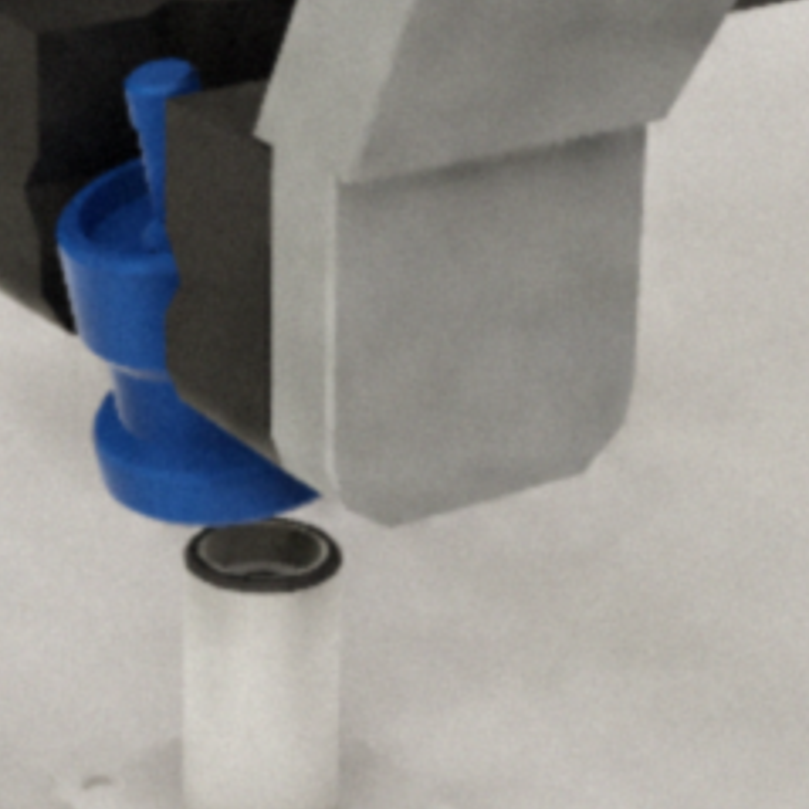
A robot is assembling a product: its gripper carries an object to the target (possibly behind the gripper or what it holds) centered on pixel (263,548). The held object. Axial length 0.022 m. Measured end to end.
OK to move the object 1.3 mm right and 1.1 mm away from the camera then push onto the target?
Not yet. Tilt the object's upper end 11° right and 6° away from the camera, pivoting on its leading end. Then make that move, and push it straight on.

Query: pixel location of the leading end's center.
[239, 455]

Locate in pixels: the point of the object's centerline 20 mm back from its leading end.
[167, 114]

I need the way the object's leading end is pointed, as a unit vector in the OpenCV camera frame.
[0.19, 0.89, 0.42]

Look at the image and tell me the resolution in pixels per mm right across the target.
18.9

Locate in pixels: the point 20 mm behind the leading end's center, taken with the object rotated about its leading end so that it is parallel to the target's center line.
[242, 91]

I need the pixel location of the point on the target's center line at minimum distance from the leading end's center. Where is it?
[264, 446]

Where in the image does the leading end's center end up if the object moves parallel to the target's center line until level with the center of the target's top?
[238, 557]
